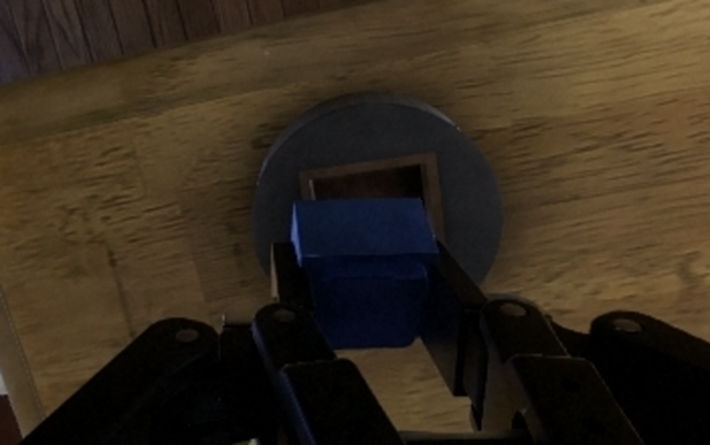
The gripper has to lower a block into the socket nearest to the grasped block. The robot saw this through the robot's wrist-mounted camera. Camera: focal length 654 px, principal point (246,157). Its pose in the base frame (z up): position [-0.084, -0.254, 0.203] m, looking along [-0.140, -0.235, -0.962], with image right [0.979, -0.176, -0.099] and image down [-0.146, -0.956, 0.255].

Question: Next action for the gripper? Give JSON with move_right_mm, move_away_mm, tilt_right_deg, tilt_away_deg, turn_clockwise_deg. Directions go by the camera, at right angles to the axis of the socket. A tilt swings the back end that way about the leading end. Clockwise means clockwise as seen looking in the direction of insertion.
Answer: {"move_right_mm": 7.3, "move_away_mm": 3.6, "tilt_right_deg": -2, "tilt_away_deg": -24, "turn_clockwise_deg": -11}
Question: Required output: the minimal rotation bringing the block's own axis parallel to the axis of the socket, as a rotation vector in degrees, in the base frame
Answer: [-24, -3, 0]
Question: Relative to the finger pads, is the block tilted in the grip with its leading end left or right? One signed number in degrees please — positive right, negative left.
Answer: 0
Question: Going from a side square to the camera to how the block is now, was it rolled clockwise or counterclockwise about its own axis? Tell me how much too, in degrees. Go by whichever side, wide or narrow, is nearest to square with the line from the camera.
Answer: Clockwise, 14°
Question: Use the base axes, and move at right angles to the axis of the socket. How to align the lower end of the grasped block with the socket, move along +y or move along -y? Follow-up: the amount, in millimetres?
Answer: -y, 3.3 mm
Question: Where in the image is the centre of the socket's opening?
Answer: (374,225)
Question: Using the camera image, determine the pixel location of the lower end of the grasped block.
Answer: (351,243)
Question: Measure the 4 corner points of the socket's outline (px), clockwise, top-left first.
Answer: (309,179), (426,163), (438,270), (326,284)
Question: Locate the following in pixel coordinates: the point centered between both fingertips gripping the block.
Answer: (353,273)
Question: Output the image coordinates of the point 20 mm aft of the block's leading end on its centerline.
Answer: (363,303)
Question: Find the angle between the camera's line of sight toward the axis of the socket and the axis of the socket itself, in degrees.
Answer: 21°
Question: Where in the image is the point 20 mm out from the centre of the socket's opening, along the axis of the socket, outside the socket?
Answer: (381,252)
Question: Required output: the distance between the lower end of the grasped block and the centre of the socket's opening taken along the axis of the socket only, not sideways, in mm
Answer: 19.1 mm
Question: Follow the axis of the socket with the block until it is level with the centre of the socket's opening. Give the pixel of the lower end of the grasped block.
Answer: (347,218)
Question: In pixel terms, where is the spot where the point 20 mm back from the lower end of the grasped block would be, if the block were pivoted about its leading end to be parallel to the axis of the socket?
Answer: (355,275)
